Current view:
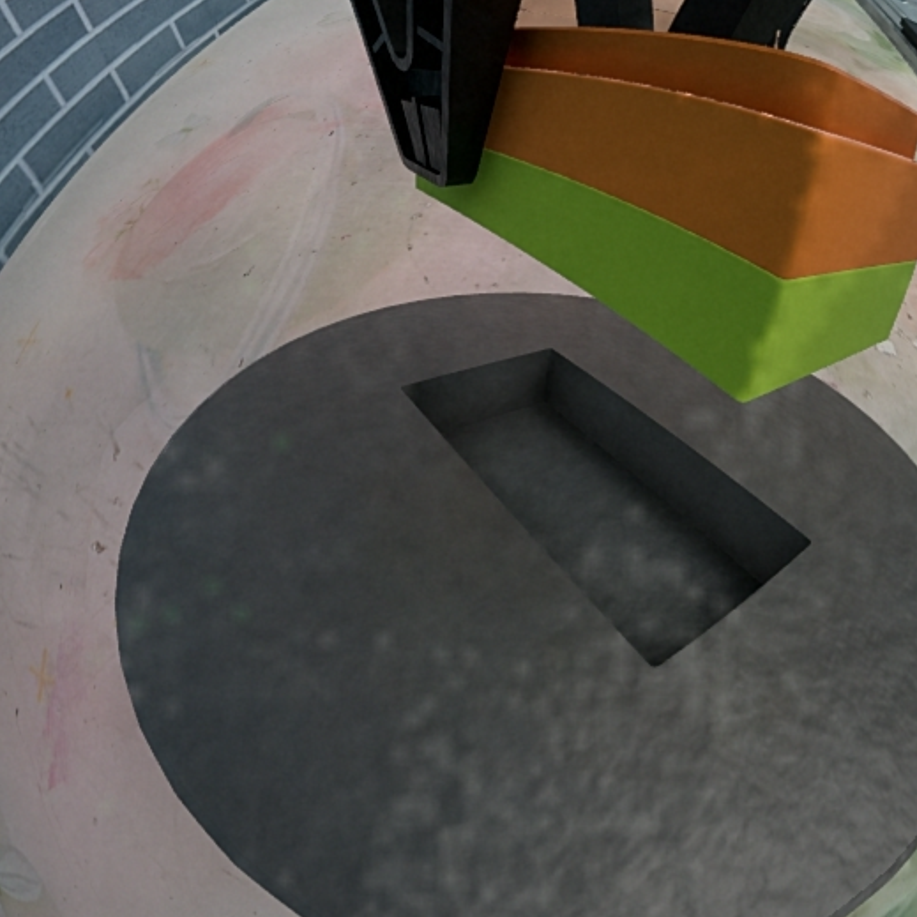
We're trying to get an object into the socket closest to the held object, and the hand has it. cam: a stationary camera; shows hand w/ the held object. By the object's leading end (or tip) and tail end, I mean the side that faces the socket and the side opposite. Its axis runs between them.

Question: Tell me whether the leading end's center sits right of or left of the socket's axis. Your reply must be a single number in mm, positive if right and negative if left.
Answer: 0

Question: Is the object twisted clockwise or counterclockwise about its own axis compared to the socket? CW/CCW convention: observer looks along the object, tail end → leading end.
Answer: Clockwise

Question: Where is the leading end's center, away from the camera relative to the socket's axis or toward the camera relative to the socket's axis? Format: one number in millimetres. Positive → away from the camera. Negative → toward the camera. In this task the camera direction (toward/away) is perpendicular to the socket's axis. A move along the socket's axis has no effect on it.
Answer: -2

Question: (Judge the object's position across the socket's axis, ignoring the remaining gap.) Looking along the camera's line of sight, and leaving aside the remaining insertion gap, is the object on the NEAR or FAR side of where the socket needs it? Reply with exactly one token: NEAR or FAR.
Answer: NEAR

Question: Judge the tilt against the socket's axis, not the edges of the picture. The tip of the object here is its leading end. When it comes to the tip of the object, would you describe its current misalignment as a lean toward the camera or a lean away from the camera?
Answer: Away

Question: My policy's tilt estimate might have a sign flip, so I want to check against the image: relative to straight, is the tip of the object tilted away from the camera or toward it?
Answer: The tip is tilted away from the camera.
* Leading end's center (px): [622, 237]
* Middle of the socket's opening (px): [588, 457]
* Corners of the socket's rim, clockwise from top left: [399, 387], [551, 347], [813, 542], [653, 669]
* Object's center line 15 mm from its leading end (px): [639, 121]
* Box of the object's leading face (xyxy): [413, 175, 889, 405]
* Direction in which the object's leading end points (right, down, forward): [-0.04, 0.76, 0.65]
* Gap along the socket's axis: 36 mm
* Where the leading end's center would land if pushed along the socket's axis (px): [585, 463]
